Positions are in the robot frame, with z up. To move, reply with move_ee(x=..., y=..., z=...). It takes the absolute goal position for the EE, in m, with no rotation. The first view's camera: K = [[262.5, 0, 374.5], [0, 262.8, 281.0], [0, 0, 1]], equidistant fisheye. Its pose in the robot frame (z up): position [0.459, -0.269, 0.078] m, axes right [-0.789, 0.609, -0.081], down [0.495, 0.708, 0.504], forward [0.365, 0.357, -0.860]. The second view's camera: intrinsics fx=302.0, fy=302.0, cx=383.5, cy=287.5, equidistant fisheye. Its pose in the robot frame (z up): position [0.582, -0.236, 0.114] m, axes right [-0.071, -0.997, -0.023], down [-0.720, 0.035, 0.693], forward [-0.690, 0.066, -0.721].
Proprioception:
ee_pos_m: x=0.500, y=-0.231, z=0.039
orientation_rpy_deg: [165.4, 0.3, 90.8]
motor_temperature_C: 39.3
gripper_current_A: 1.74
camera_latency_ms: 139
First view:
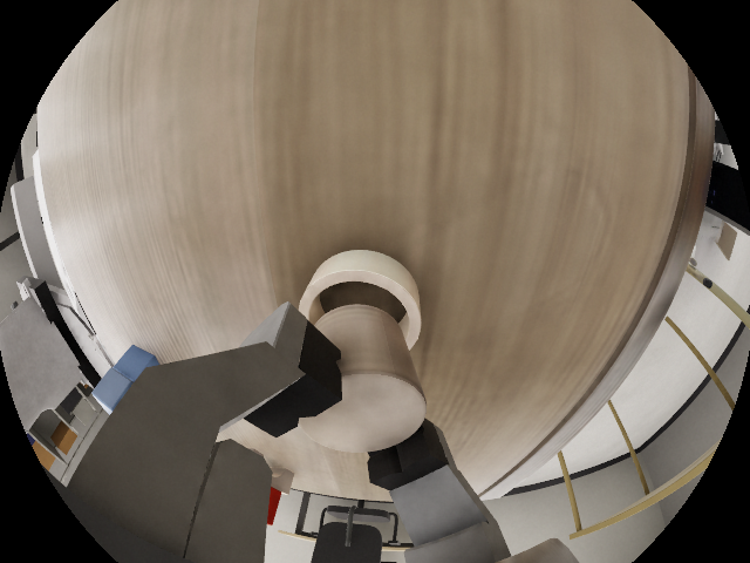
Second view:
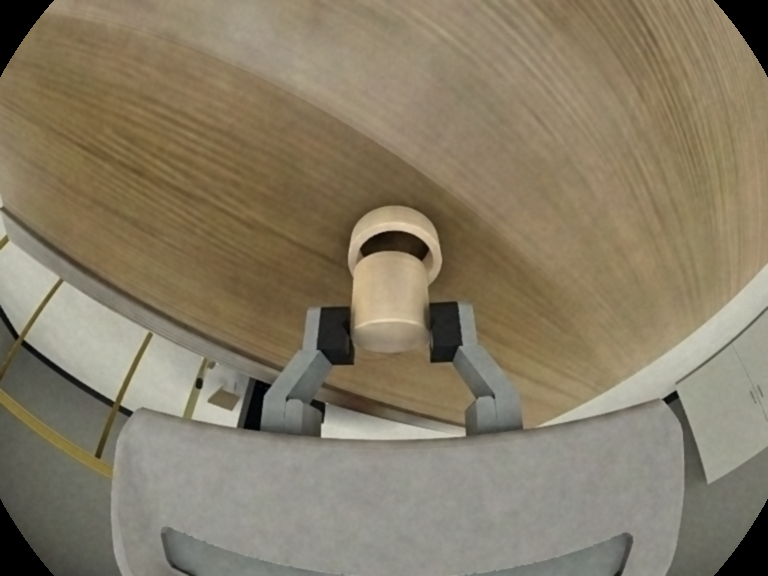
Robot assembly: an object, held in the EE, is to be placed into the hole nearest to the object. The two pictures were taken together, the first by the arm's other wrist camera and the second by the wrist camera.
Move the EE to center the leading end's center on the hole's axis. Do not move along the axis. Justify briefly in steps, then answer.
Now at x=0.500, y=-0.231, z=0.039
Move by x=-0.001, y=-0.002, z=0.000
x: 0.500 - 0.001 = 0.499
y: -0.231 - 0.002 = -0.233
z: 0.039 + 0.000 = 0.039
=> move_ee(x=0.499, y=-0.233, z=0.039)
